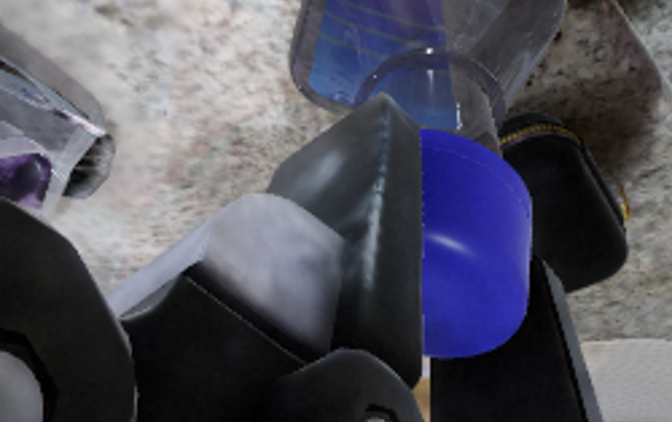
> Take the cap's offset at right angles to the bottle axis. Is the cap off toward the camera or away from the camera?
toward the camera
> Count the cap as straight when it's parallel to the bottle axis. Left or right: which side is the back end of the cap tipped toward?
Left
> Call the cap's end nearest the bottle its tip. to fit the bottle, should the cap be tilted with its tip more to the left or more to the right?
left
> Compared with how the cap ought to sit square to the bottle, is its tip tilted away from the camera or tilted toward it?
Away from the camera
